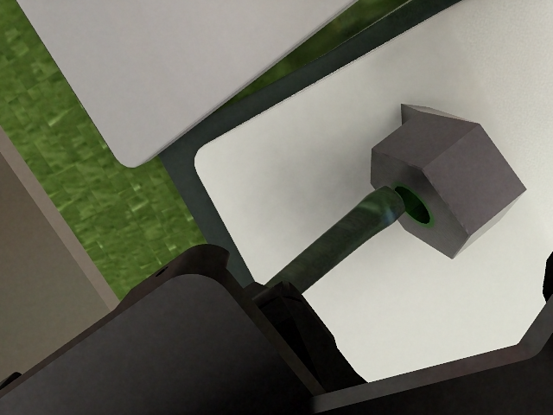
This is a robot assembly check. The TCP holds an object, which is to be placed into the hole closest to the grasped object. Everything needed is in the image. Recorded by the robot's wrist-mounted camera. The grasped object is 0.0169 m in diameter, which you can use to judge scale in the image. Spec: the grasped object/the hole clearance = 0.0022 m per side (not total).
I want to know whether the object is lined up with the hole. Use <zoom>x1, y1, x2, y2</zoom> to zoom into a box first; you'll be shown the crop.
<zoom>280, 60, 490, 270</zoom>
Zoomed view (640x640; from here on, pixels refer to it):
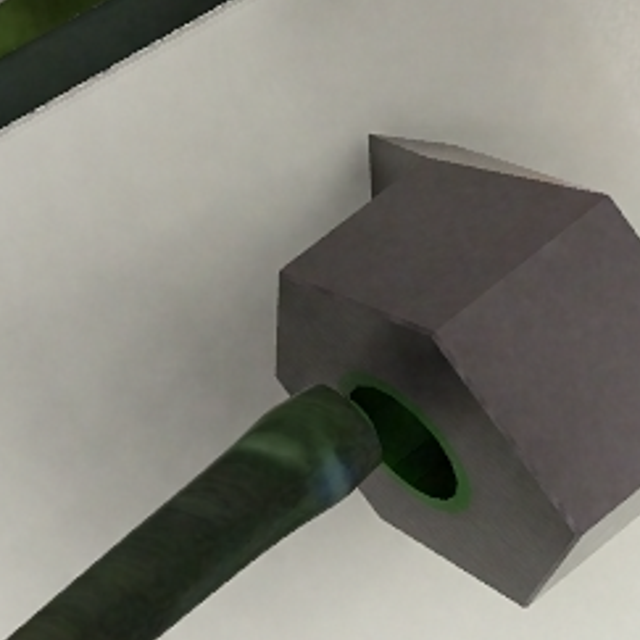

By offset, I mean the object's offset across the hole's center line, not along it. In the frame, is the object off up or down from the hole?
up

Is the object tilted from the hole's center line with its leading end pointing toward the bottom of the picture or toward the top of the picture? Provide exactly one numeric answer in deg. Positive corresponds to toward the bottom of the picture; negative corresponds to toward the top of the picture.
-0.7
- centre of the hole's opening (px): [401, 442]
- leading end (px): [353, 415]
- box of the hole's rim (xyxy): [349, 385, 457, 500]
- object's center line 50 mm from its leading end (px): [93, 626]
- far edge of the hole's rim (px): [379, 458]
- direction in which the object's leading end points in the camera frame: [0.79, -0.61, 0.09]
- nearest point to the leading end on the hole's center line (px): [382, 457]
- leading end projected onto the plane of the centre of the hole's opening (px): [372, 400]
